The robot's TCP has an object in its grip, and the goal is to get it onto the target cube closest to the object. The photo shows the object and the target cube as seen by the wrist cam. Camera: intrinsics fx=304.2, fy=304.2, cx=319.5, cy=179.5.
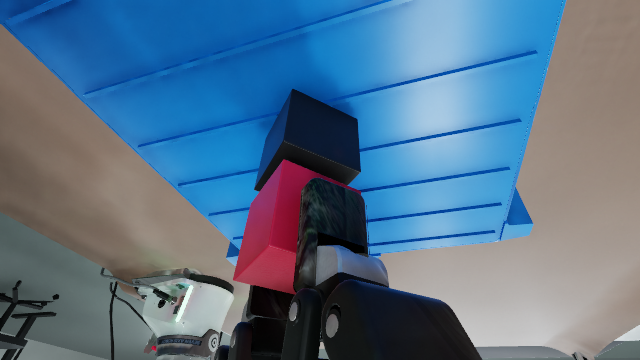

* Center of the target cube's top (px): (305, 181)
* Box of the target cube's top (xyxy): [253, 140, 362, 213]
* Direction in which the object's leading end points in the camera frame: [0.05, -0.78, 0.63]
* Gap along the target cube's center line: 6.6 mm
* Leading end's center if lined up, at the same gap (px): (303, 193)
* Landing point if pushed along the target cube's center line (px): (304, 185)

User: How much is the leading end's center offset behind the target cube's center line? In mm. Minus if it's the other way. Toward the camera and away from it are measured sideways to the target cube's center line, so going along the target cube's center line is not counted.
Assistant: 2.5

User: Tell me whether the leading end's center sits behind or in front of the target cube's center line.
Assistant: Behind

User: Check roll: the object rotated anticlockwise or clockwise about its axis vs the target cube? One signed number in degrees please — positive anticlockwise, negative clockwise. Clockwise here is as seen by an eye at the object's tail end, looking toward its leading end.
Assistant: -2

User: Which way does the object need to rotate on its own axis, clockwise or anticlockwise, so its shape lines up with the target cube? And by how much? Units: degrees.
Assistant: 2° anticlockwise

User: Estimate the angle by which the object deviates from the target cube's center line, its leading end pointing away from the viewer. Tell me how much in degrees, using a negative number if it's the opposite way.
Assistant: -2
